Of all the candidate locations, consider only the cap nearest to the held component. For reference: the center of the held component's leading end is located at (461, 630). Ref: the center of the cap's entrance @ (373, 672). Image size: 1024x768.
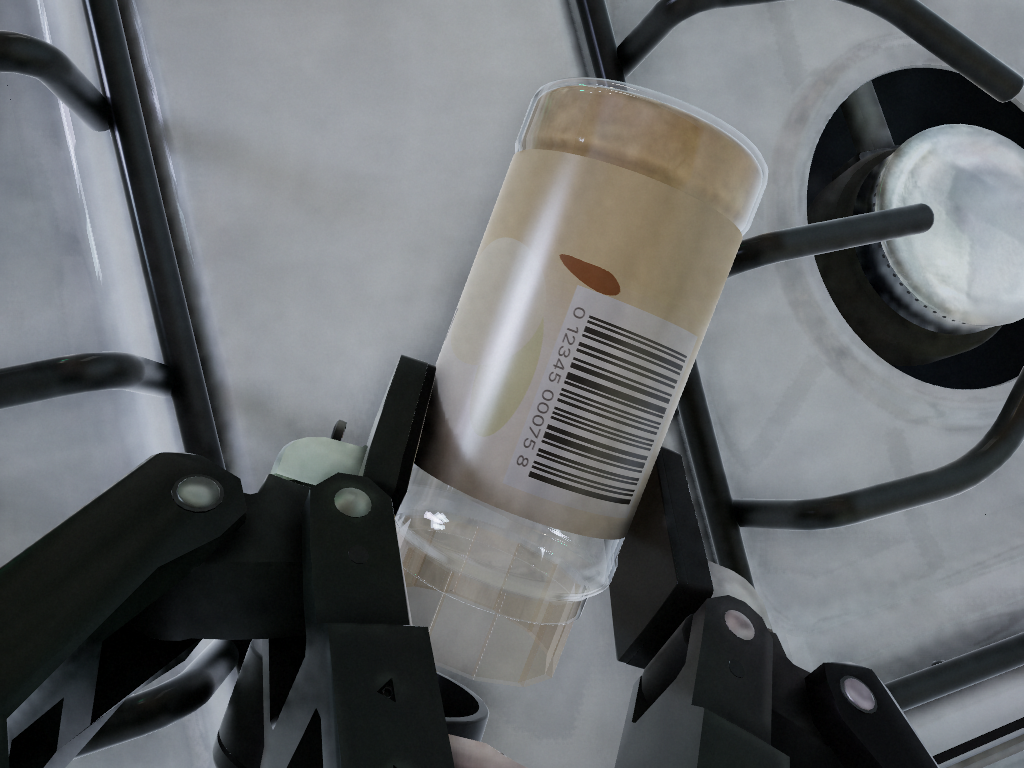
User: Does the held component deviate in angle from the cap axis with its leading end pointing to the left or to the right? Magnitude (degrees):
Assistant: left, 3°
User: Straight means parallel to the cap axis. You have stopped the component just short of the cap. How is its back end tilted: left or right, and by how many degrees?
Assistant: Right, 3°
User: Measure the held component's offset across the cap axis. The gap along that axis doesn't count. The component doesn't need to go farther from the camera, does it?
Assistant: No, it doesn't.
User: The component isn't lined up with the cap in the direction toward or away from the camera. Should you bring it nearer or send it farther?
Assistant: Nearer
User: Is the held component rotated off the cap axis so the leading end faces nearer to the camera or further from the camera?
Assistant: further
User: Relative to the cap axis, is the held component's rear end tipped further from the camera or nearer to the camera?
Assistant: nearer
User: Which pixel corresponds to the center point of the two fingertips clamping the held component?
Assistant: (525, 435)
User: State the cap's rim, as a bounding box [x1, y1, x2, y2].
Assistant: [261, 634, 479, 717]
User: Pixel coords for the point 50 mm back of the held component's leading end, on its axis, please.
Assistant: (555, 385)
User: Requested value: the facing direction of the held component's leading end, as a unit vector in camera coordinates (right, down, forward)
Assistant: [-0.35, 0.93, 0.05]
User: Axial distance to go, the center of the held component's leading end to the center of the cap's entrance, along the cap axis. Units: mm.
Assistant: 10.6 mm
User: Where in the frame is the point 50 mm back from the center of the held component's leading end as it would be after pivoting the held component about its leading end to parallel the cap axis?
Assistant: (539, 384)
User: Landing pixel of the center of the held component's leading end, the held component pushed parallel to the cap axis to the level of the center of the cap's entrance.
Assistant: (444, 686)
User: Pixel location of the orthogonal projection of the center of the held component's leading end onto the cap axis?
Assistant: (392, 613)
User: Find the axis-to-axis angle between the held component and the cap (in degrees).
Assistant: 14°
